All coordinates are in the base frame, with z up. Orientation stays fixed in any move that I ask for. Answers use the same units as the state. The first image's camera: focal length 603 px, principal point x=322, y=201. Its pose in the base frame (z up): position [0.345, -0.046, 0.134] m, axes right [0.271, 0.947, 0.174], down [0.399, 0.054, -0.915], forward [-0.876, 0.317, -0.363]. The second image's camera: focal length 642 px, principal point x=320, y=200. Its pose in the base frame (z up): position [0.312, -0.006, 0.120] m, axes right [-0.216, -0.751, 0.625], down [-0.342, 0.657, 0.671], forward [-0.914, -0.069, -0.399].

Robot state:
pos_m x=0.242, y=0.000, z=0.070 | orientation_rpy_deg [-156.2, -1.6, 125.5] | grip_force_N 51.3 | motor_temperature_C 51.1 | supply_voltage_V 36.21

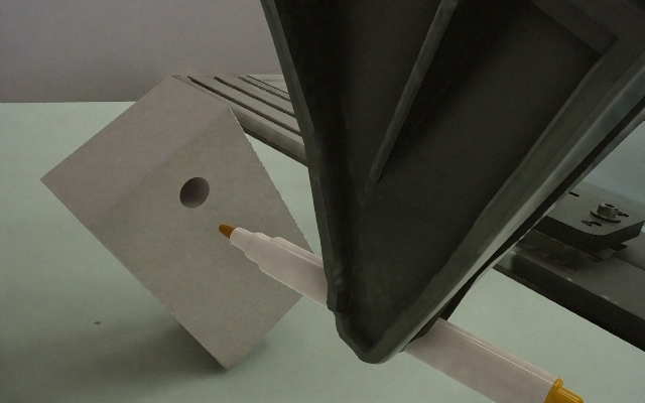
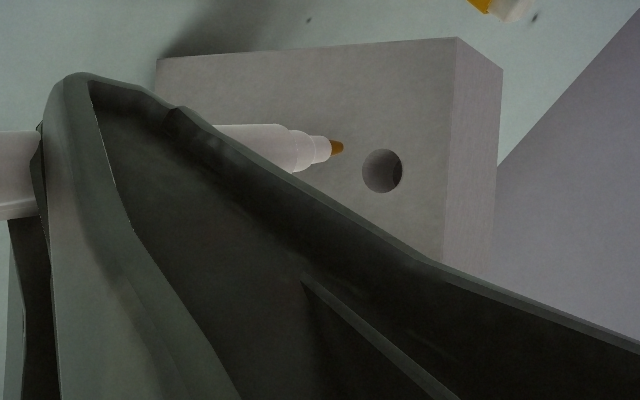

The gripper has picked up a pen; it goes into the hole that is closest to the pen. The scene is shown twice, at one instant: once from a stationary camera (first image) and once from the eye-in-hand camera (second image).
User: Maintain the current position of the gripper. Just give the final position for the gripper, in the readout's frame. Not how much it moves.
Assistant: x=0.242, y=0.000, z=0.070
